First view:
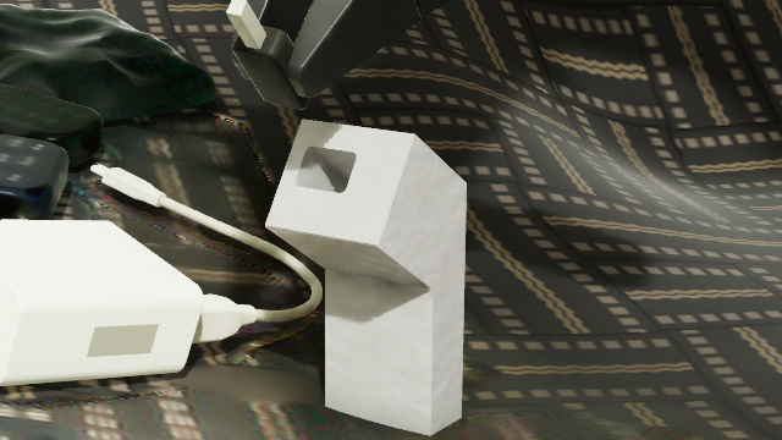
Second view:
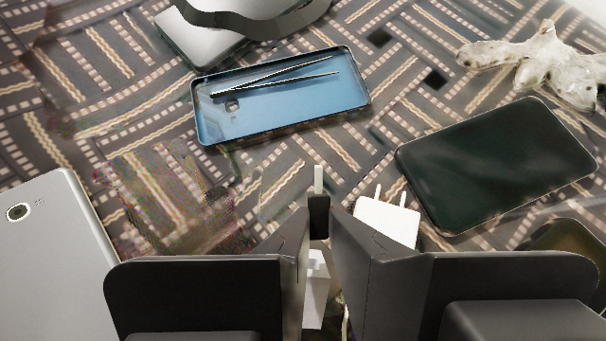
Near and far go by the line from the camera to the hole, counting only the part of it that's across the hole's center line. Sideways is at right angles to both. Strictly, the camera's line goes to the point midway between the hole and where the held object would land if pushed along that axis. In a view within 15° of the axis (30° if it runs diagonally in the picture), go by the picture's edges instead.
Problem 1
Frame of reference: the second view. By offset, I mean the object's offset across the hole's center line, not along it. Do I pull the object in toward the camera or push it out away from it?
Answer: Push it out away from the camera, 9 mm.
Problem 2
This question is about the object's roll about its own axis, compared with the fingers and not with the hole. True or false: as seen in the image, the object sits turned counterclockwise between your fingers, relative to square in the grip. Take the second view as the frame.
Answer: True
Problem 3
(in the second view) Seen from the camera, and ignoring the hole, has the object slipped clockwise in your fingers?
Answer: No
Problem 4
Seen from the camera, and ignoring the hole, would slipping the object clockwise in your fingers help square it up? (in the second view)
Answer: Yes
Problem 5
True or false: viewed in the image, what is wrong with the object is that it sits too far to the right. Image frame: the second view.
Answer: True
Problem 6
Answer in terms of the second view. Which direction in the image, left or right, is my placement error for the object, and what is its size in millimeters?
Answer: Right, 3 mm
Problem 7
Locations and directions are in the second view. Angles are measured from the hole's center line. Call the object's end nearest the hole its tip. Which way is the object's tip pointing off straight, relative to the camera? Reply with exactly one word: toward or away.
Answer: away
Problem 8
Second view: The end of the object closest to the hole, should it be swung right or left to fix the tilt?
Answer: It should be swung left.
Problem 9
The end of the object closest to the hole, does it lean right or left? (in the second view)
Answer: It leans right.
